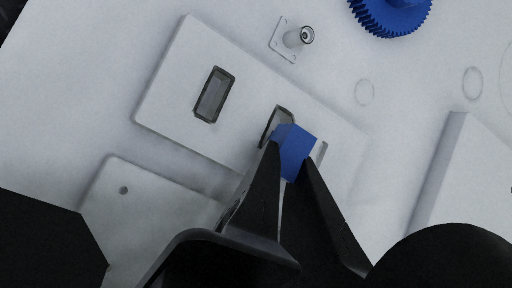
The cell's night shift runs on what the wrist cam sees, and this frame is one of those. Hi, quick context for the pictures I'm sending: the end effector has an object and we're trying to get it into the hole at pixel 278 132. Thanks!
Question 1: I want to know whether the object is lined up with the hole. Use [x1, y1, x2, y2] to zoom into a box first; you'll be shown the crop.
[210, 90, 350, 230]
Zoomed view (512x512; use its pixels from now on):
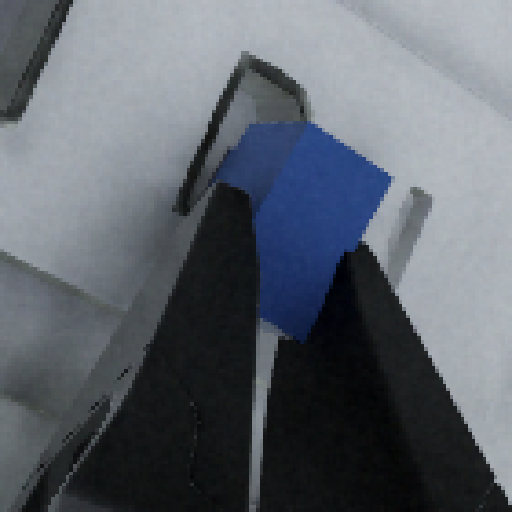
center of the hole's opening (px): (251, 154)
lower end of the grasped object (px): (221, 220)
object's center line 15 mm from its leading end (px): (267, 227)
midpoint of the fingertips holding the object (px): (260, 235)
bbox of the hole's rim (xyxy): [188, 67, 305, 231]
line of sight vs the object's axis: 20.8 degrees
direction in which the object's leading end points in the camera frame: [-0.32, -0.03, 0.95]
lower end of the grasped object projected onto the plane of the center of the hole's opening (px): (206, 218)
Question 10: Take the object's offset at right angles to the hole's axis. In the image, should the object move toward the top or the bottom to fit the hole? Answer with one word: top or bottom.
top
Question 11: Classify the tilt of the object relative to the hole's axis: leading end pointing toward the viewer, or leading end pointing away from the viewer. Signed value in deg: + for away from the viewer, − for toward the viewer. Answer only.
11.1
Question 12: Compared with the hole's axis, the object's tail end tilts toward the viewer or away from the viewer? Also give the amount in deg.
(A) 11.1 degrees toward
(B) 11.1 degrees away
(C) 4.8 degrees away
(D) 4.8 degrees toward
A
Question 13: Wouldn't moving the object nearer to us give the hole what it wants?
No
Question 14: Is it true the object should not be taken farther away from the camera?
No
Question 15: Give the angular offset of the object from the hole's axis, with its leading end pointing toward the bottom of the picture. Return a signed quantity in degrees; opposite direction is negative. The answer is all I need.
0.8
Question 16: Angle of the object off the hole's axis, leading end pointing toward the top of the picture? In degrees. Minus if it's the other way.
-0.8
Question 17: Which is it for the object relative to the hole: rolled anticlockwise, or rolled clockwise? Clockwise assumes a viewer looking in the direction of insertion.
clockwise
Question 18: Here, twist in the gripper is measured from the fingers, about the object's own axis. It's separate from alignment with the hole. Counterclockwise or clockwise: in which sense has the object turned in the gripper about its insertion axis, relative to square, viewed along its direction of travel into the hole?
Clockwise
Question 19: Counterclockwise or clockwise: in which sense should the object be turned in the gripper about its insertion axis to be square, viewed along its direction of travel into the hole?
Counterclockwise
